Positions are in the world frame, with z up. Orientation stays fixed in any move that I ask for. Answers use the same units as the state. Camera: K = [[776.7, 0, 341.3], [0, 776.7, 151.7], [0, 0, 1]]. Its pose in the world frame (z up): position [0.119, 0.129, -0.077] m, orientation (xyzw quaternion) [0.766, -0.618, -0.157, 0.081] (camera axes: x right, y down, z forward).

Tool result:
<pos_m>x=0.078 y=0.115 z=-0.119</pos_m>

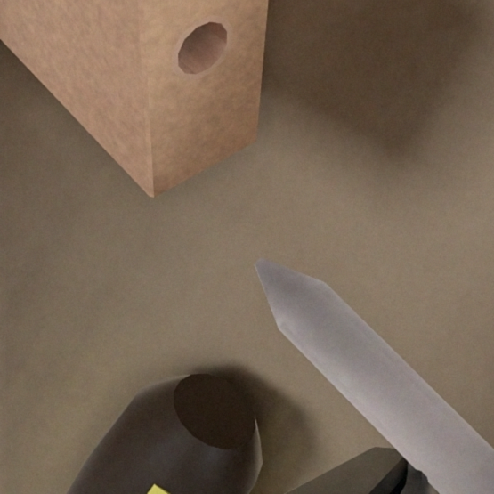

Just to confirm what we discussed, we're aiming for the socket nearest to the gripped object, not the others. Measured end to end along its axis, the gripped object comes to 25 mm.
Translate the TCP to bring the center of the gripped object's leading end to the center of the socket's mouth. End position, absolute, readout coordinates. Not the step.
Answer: x=0.088 y=0.125 z=-0.134
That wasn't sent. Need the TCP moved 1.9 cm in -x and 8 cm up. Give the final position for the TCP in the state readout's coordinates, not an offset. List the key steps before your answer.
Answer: Now at x=0.078 y=0.115 z=-0.119
Move by x=-0.019 y=0.000 z=0.080
x: 0.078 - 0.019 = 0.059
y: 0.115 + 0.000 = 0.115
z: -0.119 + 0.080 = -0.039
Answer: x=0.059 y=0.115 z=-0.039
